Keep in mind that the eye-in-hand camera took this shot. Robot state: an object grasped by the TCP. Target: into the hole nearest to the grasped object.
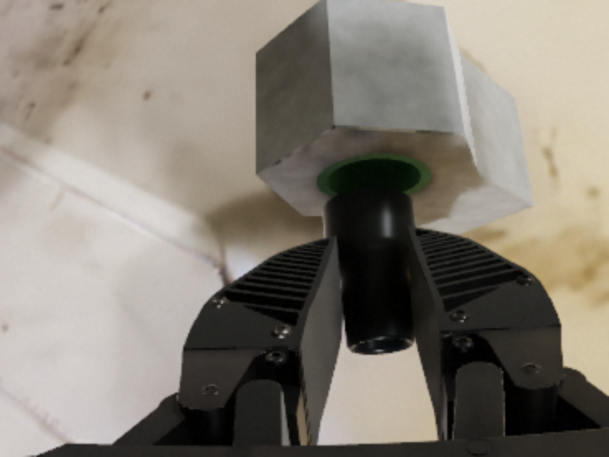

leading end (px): (367, 208)
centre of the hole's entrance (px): (373, 179)
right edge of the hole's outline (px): (421, 176)
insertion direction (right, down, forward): [-0.05, -0.96, 0.28]
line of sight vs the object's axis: 64 degrees
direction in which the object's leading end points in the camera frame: [-0.07, -0.94, 0.34]
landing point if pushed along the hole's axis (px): (366, 188)
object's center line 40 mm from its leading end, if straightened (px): (377, 345)
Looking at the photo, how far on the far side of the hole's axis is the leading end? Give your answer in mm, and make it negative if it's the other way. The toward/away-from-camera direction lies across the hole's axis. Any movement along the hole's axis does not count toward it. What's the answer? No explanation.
+6
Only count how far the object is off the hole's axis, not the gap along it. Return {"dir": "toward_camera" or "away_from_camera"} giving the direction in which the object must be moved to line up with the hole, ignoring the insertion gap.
{"dir": "toward_camera"}
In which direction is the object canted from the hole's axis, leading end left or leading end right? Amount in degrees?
left, 1 degree
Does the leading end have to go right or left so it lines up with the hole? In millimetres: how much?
right, 2 mm
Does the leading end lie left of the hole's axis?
yes
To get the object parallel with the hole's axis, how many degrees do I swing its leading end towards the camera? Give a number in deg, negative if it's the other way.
+4
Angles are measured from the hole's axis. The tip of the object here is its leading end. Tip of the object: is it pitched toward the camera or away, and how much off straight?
Away, 4°
